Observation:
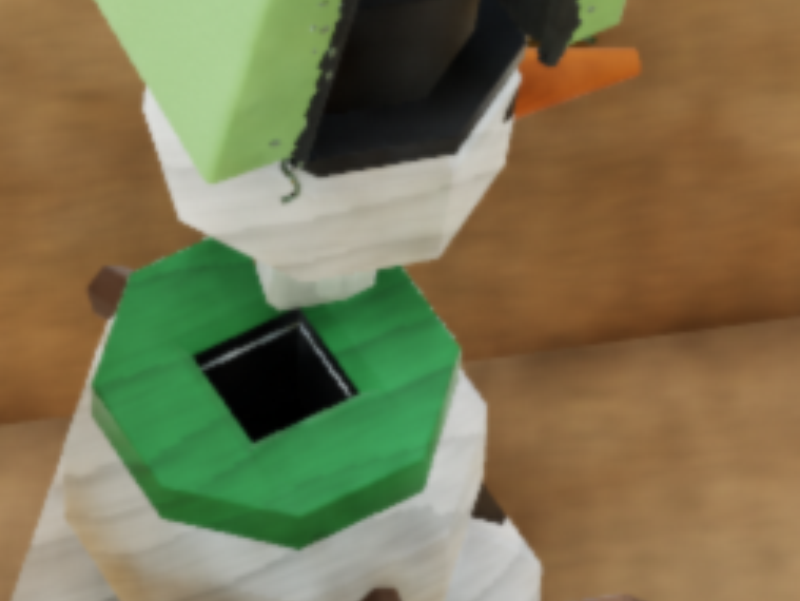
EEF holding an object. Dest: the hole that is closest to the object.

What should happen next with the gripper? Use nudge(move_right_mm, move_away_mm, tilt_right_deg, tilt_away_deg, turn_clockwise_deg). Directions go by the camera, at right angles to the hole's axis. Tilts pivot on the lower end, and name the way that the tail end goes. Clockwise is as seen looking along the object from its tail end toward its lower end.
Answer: nudge(-1.9, -7.4, -4, 0, -14)
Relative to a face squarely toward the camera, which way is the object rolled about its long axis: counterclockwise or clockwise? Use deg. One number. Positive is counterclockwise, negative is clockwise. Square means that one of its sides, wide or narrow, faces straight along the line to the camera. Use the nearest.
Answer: +23
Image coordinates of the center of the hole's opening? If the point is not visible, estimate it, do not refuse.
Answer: x=276, y=364
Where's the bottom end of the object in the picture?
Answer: x=303, y=276
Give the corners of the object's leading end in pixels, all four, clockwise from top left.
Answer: x=246, y=247, x=334, y=232, x=359, y=305, x=271, y=320
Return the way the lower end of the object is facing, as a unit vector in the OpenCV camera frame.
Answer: [-0.08, 0.56, 0.83]
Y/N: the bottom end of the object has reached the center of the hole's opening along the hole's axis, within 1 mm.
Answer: yes
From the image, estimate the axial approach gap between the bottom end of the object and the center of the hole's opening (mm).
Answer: 1 mm
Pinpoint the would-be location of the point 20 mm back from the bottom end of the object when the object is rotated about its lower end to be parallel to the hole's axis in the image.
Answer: x=305, y=110
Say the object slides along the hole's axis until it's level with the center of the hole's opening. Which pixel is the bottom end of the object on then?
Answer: x=303, y=282
